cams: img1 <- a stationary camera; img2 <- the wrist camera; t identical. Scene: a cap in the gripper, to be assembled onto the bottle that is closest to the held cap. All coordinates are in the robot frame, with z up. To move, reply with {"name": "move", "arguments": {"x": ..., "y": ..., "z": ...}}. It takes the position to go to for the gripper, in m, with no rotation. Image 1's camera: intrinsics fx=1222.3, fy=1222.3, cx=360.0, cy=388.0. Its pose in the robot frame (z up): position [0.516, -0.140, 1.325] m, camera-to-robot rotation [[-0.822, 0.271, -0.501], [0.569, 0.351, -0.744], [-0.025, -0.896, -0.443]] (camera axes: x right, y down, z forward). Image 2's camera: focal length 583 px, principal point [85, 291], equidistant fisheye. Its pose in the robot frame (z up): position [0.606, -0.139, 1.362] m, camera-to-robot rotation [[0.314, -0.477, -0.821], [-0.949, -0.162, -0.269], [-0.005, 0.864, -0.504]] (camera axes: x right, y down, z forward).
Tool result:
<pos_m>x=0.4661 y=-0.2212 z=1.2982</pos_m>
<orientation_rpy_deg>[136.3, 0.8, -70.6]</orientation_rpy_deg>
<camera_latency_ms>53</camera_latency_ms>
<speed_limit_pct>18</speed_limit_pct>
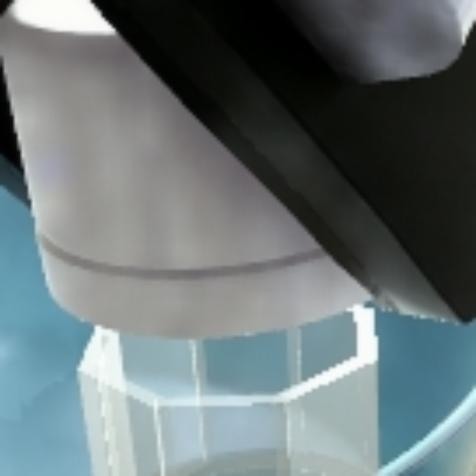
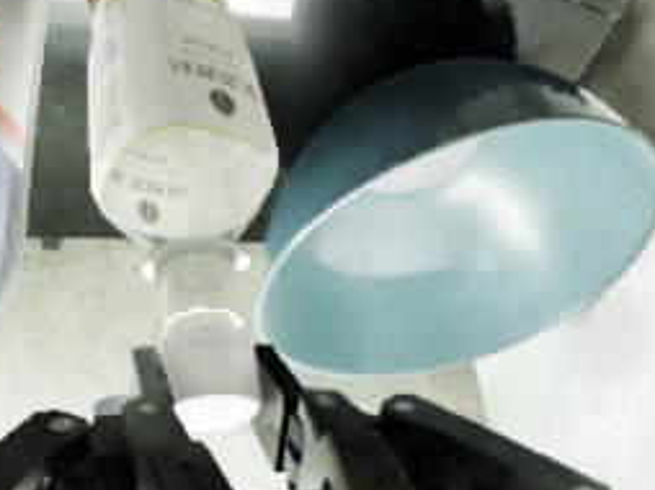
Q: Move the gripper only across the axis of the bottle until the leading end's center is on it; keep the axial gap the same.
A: {"name": "move", "arguments": {"x": 0.4679, "y": -0.2204, "z": 1.2982}}

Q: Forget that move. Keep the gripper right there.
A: {"name": "move", "arguments": {"x": 0.4661, "y": -0.2212, "z": 1.2982}}

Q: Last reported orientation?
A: [136.3, 0.8, -70.6]
